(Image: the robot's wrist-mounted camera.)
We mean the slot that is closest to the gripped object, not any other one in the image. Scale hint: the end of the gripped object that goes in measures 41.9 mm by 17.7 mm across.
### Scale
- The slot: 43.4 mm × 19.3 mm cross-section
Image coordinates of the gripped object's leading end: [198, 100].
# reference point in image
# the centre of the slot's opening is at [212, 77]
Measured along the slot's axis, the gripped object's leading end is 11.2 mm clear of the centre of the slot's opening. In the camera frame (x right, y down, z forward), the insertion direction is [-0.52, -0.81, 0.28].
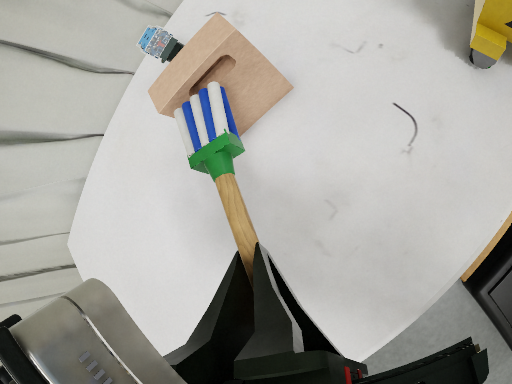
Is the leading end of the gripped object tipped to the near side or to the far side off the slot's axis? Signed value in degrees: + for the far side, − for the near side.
3
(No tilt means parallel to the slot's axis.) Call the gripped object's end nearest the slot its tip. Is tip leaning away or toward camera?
away
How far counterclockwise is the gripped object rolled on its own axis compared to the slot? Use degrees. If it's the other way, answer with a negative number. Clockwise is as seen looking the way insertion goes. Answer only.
-4
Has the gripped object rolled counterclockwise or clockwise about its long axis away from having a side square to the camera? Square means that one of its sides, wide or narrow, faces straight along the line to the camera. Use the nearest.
counterclockwise
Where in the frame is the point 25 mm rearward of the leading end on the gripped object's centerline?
[206, 125]
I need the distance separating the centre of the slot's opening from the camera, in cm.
20.3 cm
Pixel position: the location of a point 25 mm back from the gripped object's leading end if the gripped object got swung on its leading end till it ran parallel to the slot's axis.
[213, 123]
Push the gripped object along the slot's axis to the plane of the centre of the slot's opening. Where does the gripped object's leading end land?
[192, 91]
